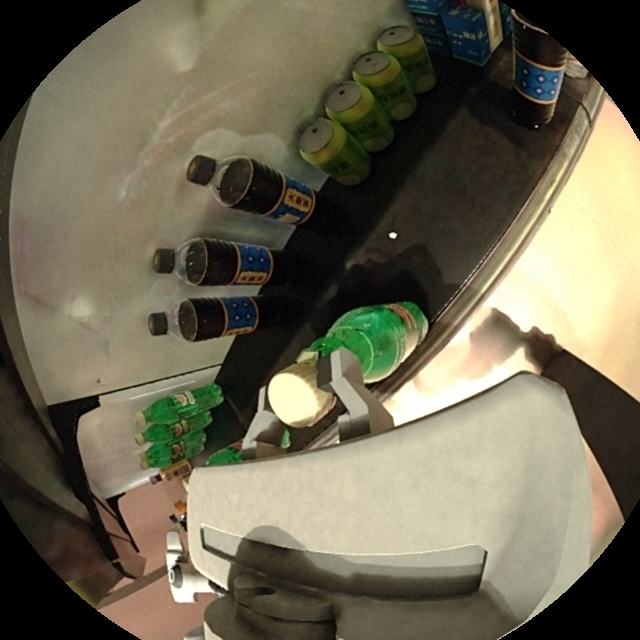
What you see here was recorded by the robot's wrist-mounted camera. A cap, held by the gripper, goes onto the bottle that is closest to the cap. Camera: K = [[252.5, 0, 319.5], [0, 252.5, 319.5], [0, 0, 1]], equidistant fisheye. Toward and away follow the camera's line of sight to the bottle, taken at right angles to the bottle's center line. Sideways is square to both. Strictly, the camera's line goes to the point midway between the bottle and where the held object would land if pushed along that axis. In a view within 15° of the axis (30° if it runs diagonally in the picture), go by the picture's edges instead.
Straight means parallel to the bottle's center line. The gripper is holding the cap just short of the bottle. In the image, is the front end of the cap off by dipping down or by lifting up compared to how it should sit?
up
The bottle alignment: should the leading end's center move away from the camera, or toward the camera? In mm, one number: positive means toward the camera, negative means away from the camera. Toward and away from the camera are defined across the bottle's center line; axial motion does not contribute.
0
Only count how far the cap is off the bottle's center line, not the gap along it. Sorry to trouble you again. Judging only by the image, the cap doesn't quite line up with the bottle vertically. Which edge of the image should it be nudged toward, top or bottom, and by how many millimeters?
Top, 8 mm
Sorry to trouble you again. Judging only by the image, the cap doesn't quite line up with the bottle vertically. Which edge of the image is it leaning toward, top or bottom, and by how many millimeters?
Bottom, 8 mm
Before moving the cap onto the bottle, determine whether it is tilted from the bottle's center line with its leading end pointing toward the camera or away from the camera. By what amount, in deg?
2° away
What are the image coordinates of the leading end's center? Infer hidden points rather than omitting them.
(311, 388)
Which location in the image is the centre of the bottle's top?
(313, 370)
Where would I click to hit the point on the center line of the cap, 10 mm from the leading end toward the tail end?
(300, 395)
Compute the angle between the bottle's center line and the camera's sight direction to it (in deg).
38
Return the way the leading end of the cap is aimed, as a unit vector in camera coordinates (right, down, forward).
[0.50, -0.13, 0.86]
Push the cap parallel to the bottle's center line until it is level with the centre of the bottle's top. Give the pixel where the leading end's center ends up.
(320, 383)
